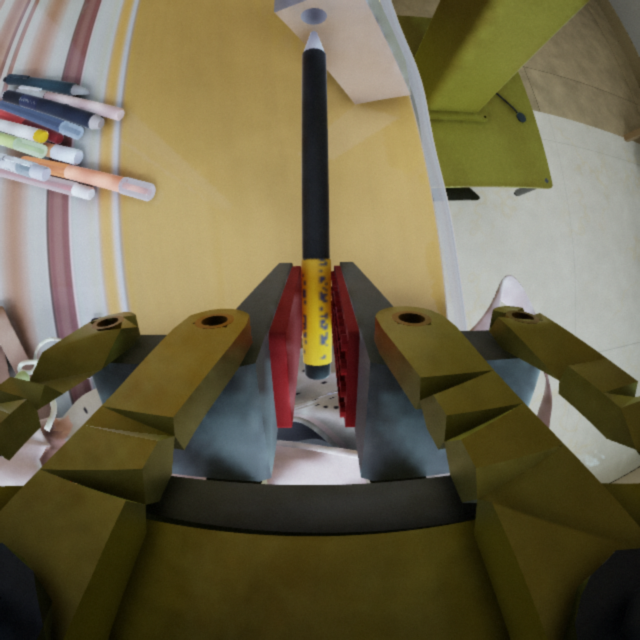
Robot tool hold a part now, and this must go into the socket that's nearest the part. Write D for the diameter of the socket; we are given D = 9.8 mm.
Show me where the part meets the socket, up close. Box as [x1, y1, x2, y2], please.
[250, 0, 360, 110]
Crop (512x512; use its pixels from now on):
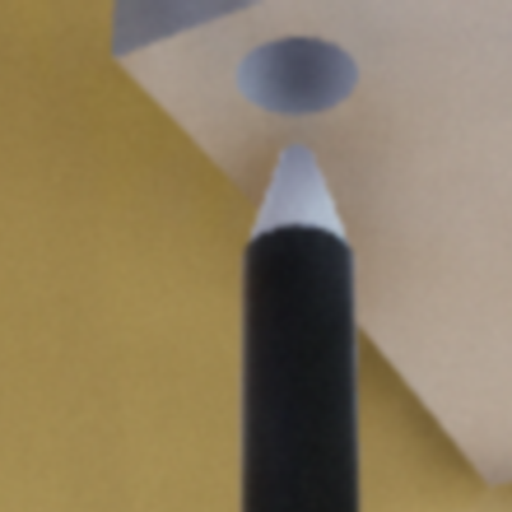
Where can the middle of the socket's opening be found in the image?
(297, 76)
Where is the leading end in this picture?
(297, 145)
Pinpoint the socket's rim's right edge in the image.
(358, 75)
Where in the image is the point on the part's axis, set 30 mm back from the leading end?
(299, 409)
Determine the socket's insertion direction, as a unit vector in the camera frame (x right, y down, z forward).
[-0.03, -0.99, -0.11]
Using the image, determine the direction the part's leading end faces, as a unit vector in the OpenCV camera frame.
[-0.01, -0.99, -0.15]
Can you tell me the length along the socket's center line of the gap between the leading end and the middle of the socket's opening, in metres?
0.0007 m
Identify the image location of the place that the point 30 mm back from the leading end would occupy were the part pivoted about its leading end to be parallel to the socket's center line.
(306, 401)
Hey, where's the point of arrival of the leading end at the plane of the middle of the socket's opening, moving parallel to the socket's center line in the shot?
(296, 139)
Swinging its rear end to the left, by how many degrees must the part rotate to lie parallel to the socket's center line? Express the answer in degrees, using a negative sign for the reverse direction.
-1
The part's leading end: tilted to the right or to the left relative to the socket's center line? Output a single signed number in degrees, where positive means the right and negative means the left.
+1
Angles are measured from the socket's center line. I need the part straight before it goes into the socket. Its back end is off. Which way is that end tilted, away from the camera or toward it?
Away from the camera.
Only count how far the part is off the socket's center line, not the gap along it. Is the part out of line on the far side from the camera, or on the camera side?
On the far side from the camera, 8.3 mm.
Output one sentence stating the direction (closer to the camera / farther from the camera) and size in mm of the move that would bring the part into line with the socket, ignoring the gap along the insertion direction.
Move it 8.3 mm closer to the camera.
